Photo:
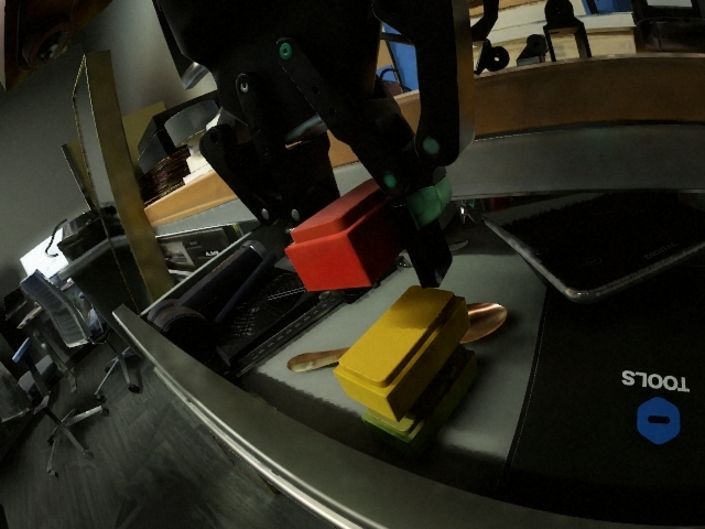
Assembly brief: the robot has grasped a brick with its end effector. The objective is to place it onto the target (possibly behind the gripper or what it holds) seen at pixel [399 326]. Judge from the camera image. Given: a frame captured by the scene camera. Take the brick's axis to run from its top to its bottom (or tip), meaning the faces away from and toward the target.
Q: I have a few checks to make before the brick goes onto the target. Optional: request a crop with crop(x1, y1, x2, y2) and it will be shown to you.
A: crop(250, 110, 580, 440)
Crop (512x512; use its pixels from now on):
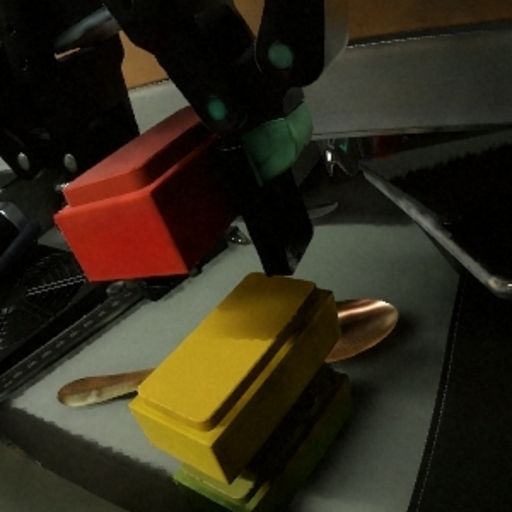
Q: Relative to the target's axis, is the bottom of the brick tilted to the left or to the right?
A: Right
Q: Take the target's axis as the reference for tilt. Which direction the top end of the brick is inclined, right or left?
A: It is inclined to the left.
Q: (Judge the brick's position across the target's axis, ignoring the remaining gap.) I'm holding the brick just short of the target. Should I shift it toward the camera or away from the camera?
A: I should shift it toward the camera.
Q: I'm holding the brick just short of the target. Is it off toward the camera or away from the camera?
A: It's off away from the camera.
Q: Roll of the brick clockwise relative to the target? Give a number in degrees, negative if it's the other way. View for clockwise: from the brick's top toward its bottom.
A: -11
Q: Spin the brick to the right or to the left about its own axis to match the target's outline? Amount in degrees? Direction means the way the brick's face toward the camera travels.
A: Left, 11°
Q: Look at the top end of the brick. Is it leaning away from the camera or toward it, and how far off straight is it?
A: Away from the camera, 6 degrees
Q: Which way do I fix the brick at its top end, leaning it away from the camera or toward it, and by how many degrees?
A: Toward the camera, 6°
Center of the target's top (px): [231, 335]
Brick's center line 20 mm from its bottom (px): [170, 143]
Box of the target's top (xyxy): [130, 269, 321, 425]
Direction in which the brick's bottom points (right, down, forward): [0.42, 0.85, 0.32]
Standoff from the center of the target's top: 35.2 mm
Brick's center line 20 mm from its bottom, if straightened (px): [176, 143]
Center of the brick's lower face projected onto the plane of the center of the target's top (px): [236, 311]
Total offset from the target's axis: 10.6 mm
